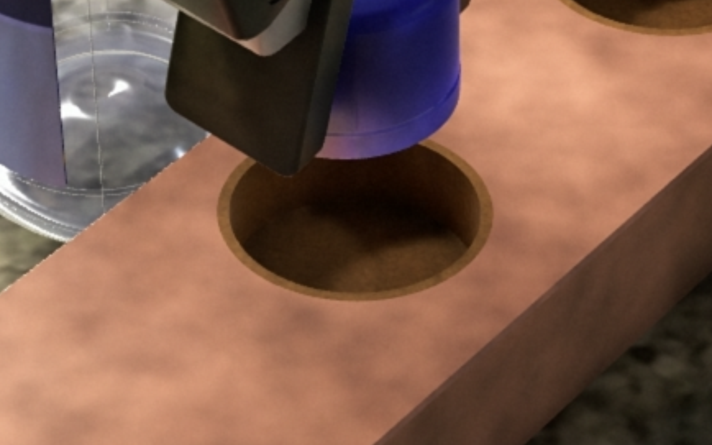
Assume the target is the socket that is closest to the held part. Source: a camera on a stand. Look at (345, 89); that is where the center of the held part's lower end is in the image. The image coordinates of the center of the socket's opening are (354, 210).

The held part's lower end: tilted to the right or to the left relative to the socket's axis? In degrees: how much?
0.7° right
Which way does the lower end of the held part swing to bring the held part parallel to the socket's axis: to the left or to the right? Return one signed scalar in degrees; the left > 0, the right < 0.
0.7
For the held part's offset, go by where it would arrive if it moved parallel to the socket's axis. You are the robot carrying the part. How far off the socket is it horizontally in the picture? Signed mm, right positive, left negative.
-1 mm
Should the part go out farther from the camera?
Yes
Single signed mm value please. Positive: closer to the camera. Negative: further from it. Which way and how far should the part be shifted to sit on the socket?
-12
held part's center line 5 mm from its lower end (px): (345, 59)
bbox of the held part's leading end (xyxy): [231, 22, 460, 160]
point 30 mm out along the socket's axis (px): (356, 42)
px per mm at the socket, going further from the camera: 4.4
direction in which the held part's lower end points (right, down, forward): [0.03, 0.80, 0.61]
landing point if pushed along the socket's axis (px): (344, 263)
